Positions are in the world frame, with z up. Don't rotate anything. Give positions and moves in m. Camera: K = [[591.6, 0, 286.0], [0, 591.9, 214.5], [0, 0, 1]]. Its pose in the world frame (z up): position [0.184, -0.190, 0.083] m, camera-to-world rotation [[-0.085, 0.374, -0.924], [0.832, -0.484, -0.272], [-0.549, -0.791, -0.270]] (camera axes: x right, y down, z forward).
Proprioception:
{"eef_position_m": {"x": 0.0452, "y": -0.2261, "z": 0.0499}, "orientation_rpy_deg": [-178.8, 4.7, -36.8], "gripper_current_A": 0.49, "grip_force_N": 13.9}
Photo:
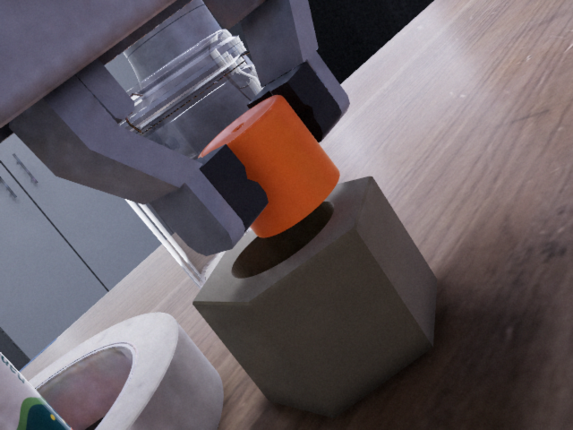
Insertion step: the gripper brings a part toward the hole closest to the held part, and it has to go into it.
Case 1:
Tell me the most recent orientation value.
[-178.8, 4.7, -36.8]
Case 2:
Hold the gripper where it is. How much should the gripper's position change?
{"x": 0.0000, "y": 0.0000, "z": 0.0000}
